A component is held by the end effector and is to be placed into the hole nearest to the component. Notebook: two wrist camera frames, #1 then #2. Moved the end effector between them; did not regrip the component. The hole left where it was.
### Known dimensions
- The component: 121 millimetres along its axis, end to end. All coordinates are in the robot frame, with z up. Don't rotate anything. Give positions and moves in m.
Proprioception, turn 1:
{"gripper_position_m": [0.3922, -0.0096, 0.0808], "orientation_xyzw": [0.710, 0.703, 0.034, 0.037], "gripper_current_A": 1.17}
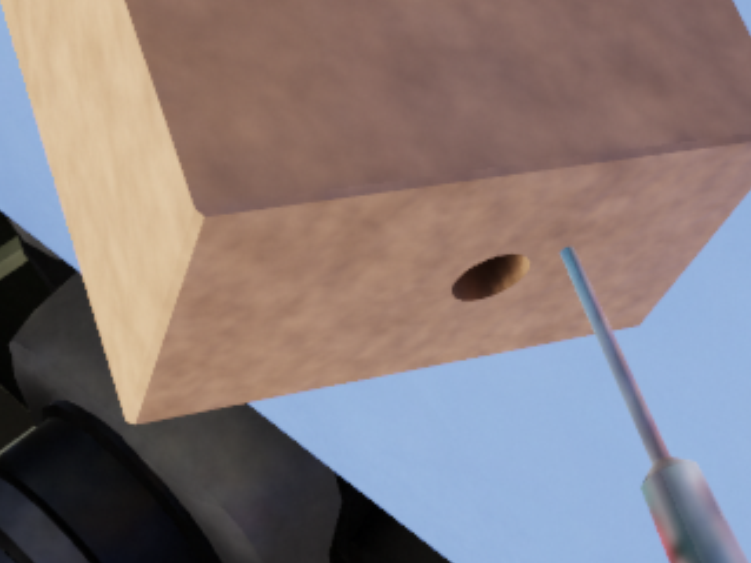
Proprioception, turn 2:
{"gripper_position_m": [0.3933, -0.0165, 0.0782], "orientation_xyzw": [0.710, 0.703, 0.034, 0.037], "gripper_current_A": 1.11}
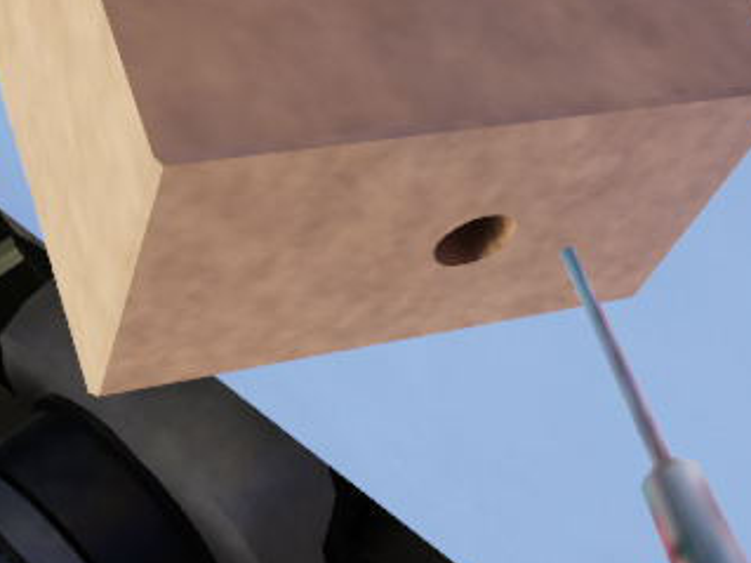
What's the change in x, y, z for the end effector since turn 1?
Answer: [0.0011, -0.0069, -0.0026]

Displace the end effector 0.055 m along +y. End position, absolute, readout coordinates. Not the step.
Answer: [0.3933, 0.0385, 0.0782]
